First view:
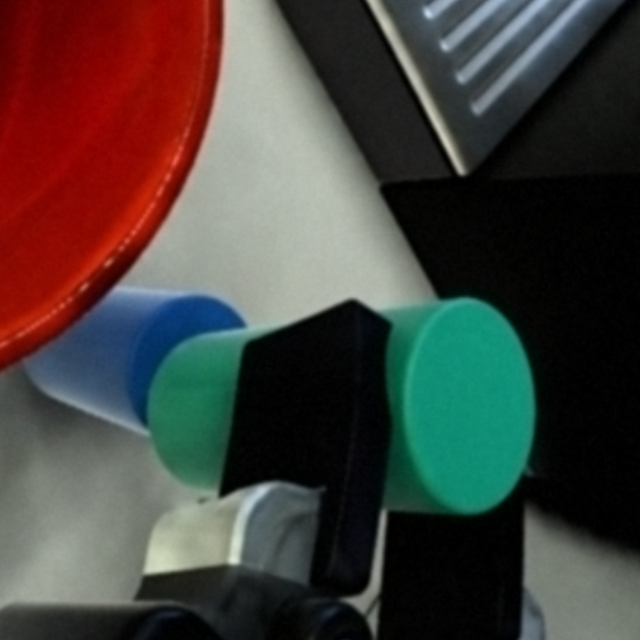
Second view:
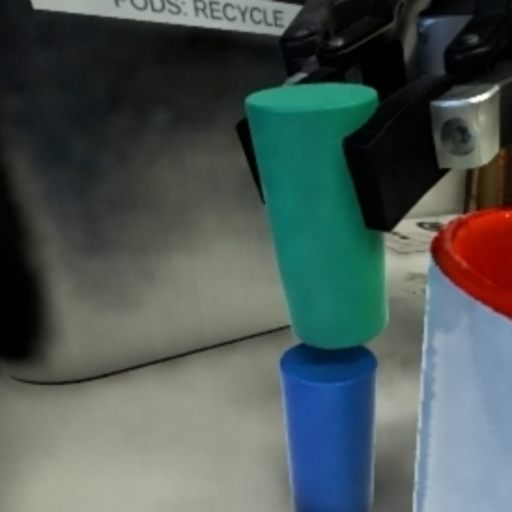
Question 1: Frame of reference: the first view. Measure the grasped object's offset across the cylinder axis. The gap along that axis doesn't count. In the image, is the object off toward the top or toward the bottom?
Bottom

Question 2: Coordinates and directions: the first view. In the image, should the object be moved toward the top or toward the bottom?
Top

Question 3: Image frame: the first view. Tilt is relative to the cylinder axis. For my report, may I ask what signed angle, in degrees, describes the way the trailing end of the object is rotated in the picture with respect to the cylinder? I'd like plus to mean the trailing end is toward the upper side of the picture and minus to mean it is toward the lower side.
+10°

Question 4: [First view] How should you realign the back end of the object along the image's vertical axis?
Tilt it down

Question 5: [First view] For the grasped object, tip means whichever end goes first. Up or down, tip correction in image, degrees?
Up 10°
